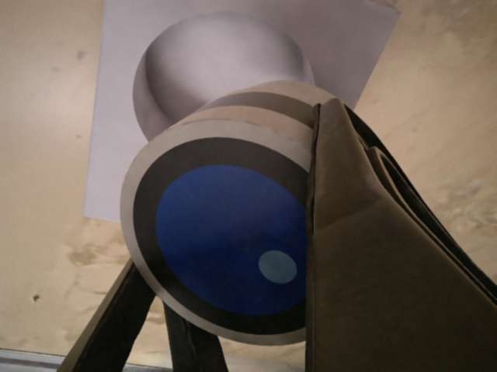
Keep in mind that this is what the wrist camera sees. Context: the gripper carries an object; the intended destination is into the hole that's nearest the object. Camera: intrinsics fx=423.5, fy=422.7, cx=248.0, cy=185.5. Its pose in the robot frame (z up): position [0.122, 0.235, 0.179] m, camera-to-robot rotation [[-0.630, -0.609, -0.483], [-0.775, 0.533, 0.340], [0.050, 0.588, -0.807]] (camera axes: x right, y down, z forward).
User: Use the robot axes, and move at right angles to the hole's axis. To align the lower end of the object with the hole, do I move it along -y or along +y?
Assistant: +y
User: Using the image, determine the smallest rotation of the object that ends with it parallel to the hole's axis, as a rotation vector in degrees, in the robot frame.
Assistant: [10, -21, 0]
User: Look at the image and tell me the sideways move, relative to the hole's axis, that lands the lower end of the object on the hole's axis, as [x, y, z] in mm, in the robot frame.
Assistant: [17.6, 8.7, 0.0]
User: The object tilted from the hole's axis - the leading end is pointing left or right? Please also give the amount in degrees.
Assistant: right, 20 degrees
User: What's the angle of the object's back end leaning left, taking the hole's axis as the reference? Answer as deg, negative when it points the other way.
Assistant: 20
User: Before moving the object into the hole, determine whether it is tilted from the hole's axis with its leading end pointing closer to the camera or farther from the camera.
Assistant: farther
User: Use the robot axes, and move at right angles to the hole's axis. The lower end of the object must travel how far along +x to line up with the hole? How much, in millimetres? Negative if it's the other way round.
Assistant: 17.6
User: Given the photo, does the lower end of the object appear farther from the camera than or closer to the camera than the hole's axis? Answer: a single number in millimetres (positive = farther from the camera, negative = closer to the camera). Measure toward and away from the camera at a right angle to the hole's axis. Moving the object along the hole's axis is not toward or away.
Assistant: 10.3
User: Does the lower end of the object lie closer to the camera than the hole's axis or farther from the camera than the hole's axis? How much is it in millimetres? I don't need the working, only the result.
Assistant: farther, 10.3 mm
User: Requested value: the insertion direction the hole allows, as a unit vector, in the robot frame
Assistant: [0.00, 0.00, -1.00]
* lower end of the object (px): (286, 162)
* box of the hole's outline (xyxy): [133, 10, 315, 179]
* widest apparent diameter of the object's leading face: 165 px
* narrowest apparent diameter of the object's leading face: 149 px
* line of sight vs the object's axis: 26 degrees
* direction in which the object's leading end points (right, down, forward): [0.31, -0.42, 0.85]
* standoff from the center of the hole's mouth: 22.8 mm
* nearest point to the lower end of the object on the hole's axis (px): (225, 140)
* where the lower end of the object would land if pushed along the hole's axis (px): (278, 126)
